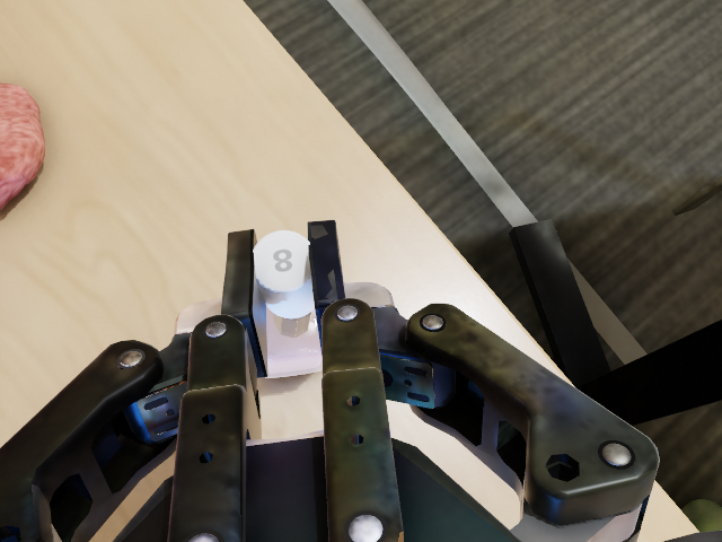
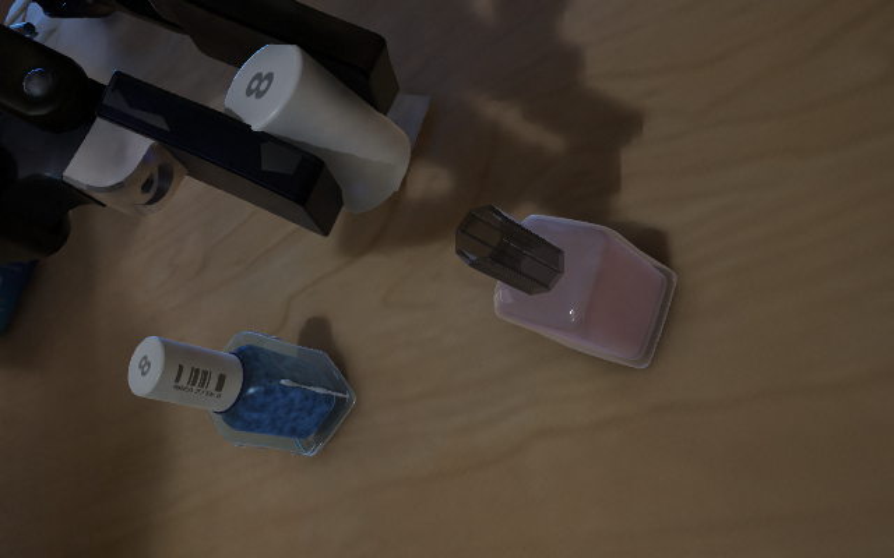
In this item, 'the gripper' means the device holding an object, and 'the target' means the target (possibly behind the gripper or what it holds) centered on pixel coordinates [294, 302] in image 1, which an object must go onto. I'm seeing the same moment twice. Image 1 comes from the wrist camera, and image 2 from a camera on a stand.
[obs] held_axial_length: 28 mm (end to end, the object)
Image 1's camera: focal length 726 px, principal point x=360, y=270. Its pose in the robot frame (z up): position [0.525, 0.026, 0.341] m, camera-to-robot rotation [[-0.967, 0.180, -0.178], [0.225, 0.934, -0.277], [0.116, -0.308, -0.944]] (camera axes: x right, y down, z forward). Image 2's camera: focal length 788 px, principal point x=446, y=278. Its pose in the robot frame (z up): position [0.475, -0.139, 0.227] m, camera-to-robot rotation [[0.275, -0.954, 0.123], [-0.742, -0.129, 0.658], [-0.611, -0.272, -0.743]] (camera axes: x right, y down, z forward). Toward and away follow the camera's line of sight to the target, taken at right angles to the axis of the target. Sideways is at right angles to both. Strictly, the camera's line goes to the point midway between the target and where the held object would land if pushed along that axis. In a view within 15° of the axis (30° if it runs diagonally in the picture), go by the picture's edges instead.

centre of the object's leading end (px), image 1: x=292, y=289
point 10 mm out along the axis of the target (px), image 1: x=295, y=294
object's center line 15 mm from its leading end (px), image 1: x=287, y=274
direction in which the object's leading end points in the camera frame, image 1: [0.00, 0.29, 0.96]
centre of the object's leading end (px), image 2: x=372, y=169
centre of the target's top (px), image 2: x=479, y=235
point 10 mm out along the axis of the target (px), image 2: x=450, y=219
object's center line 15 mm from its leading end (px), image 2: x=314, y=126
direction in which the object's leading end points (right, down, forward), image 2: [0.57, 0.38, 0.73]
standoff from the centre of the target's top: 30 mm
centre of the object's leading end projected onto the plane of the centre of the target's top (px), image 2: x=468, y=222
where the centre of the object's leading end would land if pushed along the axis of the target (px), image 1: x=289, y=314
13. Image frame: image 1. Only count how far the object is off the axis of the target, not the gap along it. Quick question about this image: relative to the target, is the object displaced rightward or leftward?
It's displaced leftward.
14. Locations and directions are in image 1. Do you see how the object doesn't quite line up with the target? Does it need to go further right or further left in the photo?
It needs to go further right.
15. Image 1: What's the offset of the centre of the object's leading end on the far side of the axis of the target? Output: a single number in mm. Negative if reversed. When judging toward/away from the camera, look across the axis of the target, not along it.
-4
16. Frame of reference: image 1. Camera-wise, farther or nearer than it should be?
Nearer
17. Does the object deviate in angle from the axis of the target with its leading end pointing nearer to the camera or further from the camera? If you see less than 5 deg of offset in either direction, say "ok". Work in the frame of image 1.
ok
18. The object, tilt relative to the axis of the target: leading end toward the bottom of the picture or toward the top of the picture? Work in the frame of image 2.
down
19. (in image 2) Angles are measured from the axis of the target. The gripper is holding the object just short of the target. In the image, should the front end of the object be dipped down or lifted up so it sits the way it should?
up
